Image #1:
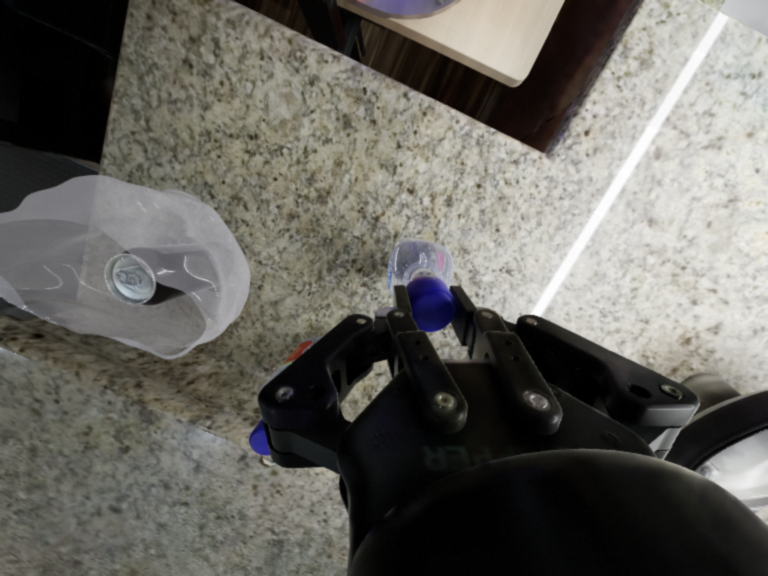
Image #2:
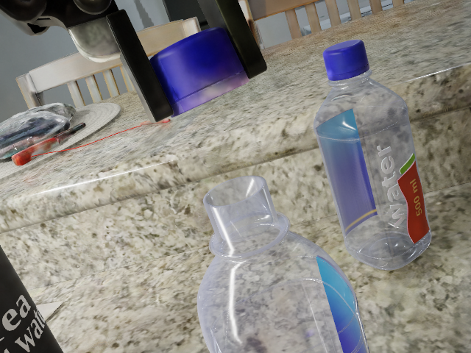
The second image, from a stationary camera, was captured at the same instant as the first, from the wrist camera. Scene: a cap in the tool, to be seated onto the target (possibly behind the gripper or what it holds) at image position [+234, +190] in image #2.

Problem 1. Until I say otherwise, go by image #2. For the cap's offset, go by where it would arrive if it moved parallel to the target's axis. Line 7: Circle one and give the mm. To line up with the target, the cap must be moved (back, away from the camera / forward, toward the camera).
Forward, toward the camera, 1.7 mm

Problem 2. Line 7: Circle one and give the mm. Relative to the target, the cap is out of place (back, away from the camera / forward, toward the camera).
Back, away from the camera, 1.7 mm

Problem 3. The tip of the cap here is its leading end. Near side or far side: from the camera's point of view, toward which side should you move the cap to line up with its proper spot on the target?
Near side

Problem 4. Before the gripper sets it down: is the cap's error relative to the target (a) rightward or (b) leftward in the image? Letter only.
a

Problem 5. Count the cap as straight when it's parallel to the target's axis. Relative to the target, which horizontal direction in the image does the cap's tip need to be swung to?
Left

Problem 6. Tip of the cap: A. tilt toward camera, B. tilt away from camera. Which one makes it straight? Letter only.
B

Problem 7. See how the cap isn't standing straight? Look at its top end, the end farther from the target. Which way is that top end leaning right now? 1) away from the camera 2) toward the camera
1
